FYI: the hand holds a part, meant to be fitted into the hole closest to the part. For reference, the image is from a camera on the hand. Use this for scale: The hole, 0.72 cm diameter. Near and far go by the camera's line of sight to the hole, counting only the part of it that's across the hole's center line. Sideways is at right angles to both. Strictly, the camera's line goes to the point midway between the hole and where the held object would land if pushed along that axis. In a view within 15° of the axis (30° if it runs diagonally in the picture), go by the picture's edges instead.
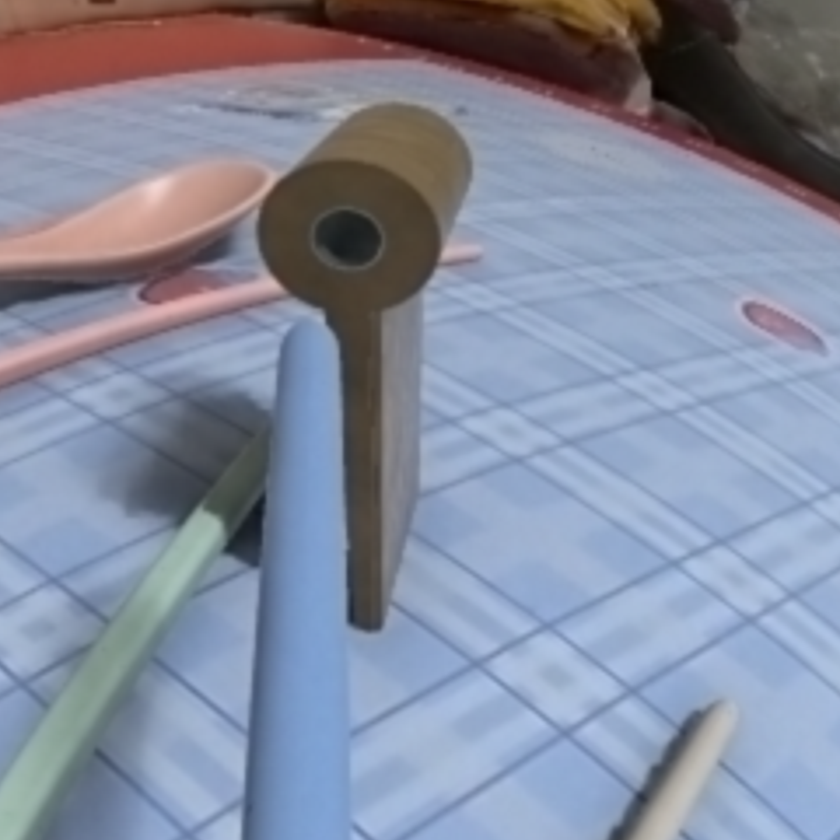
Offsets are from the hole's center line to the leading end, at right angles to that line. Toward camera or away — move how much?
1.7 mm toward the camera.

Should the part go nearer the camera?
Yes

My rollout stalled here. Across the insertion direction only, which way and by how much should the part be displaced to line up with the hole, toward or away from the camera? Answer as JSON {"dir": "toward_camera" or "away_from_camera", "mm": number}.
{"dir": "toward_camera", "mm": 1.7}

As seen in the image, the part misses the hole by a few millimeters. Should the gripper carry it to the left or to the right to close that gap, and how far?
To the left, 1.6 mm

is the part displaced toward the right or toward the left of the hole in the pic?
toward the right

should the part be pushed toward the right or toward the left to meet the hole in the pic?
toward the left

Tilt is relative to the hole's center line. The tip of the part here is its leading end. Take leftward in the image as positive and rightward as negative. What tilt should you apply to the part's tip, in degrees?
-11°

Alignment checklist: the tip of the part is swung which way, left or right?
left
